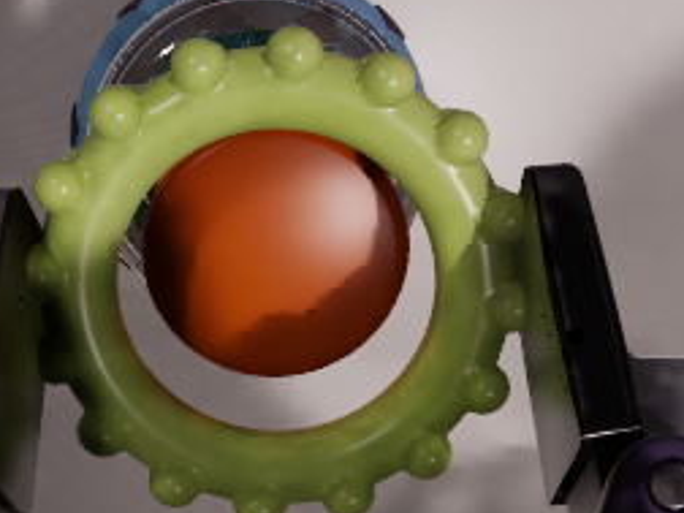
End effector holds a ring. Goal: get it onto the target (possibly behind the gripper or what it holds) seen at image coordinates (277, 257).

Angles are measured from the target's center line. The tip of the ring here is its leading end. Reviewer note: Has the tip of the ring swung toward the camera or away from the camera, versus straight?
The tip has swung 2.2° away from the camera.

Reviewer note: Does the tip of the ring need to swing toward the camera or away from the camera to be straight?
The tip needs to swing 2.2° toward the camera.

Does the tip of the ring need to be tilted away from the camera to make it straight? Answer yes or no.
no

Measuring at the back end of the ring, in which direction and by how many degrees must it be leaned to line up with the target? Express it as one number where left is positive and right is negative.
-3.3°

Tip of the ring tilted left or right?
Right
